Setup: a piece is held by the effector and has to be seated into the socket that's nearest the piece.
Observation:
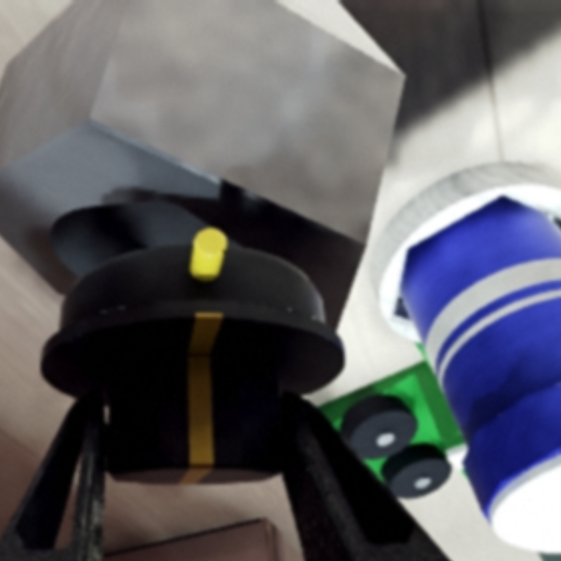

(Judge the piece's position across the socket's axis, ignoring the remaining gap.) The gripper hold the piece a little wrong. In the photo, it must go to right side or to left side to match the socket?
Left side
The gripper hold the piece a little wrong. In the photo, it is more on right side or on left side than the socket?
Right side
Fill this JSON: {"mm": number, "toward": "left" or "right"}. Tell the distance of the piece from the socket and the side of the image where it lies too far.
{"mm": 10.2, "toward": "right"}
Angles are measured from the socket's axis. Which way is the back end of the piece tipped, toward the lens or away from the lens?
Toward the lens
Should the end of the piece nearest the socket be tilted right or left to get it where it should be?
right
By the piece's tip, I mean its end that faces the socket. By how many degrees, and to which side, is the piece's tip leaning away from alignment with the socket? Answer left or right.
15 degrees, left
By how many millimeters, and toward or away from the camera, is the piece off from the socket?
27.9 mm toward the camera.
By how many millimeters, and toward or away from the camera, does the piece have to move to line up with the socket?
27.9 mm away from the camera.
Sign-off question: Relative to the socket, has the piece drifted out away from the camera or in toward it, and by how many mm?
In toward the camera, 27.9 mm
